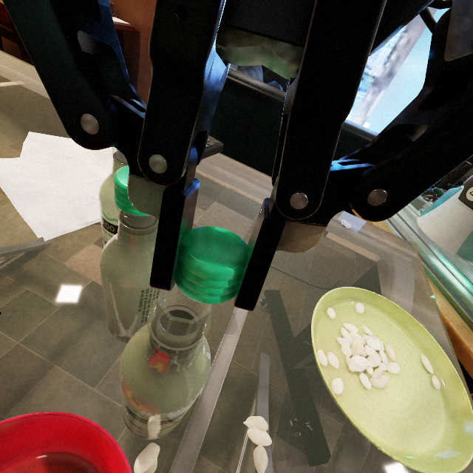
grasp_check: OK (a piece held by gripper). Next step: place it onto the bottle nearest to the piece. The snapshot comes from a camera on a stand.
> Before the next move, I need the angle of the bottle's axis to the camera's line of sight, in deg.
32°

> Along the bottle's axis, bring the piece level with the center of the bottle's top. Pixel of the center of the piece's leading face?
(206, 282)

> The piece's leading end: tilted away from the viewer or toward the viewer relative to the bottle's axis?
Toward

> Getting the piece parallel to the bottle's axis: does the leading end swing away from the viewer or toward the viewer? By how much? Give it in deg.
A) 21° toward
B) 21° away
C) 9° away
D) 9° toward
C

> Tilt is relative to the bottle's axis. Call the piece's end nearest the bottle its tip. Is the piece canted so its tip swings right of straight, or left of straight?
Right

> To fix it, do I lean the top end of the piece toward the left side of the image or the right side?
Right side

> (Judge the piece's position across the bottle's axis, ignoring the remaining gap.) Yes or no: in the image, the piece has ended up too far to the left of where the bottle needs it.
No

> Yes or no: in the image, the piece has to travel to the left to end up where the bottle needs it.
Yes

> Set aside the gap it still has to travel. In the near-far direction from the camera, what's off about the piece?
It's too far from the camera.

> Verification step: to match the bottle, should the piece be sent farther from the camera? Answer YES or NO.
NO

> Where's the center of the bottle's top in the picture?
(186, 297)

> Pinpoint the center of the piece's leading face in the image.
(208, 278)
